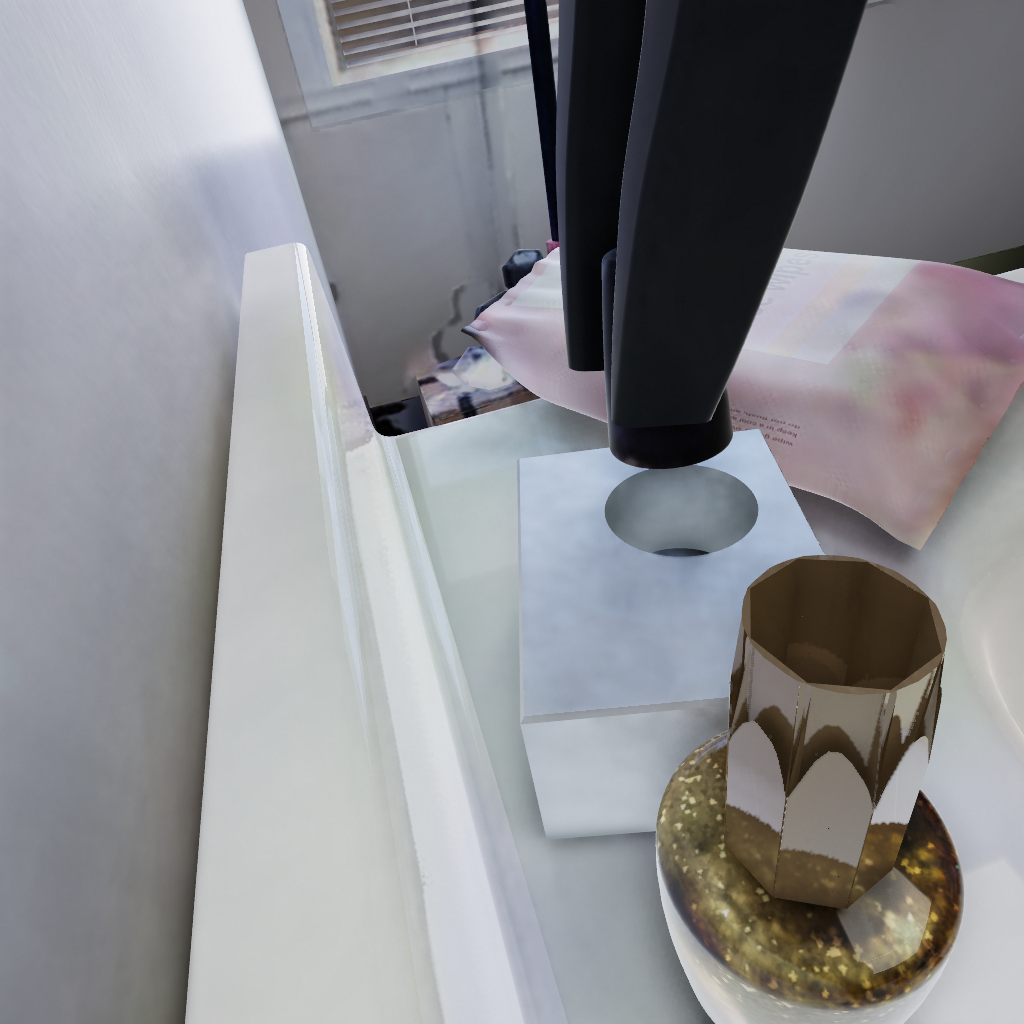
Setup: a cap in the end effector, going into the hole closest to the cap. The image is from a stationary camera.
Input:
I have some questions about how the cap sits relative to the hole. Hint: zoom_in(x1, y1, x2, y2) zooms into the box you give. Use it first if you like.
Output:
zoom_in(560, 330, 860, 630)
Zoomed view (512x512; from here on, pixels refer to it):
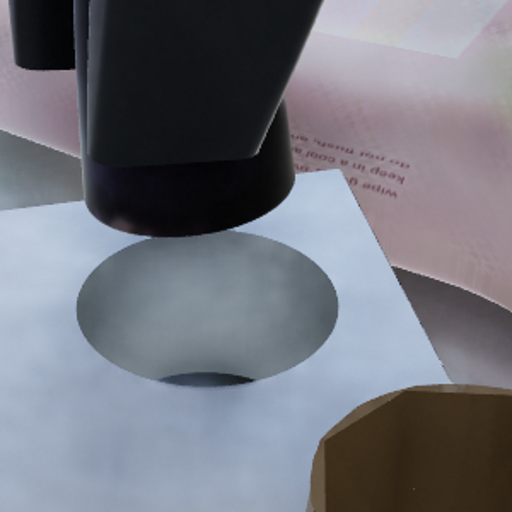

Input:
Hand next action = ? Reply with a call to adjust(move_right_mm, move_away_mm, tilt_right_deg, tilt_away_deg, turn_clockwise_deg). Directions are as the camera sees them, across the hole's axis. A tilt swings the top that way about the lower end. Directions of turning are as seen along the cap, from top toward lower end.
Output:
adjust(1.5, -11.0, 4, -6, 0)
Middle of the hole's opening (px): (204, 302)
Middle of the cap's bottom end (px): (188, 189)
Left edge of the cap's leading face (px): (85, 199)
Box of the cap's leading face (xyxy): [85, 144, 294, 240]
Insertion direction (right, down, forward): [0.15, 0.79, 0.60]
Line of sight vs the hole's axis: 52°
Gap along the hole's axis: 7.2 mm
